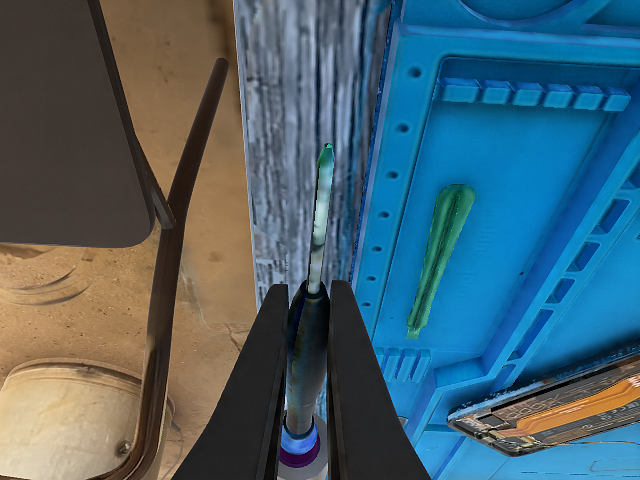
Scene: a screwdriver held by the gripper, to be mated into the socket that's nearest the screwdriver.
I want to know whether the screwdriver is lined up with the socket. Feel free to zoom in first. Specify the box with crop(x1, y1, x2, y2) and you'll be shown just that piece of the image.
crop(220, 330, 370, 480)
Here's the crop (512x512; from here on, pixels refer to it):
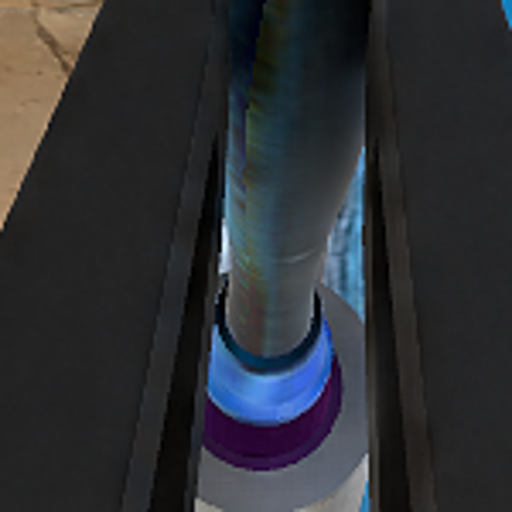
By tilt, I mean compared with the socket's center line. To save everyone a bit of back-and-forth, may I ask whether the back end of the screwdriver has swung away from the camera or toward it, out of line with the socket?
Toward
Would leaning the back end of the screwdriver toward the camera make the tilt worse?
Yes
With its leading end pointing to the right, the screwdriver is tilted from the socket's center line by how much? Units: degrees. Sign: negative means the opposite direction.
0
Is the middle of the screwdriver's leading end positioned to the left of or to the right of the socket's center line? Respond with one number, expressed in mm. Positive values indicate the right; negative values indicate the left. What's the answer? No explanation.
0.0
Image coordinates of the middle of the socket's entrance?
(261, 384)
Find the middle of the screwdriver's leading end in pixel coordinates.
(264, 357)
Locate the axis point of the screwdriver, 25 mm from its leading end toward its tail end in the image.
(274, 261)
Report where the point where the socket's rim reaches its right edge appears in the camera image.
(331, 392)
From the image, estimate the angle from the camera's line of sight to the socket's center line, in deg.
21
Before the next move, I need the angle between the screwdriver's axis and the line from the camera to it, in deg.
17
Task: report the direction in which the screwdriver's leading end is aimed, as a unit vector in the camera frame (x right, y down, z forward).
[-0.07, 0.64, 0.77]
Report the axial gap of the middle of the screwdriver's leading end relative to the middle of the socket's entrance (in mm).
7.6
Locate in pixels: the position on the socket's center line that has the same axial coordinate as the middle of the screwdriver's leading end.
(265, 354)
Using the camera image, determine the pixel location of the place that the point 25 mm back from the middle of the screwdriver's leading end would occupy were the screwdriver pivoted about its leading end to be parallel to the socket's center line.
(277, 238)
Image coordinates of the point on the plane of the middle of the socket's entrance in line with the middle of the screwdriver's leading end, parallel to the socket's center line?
(260, 388)
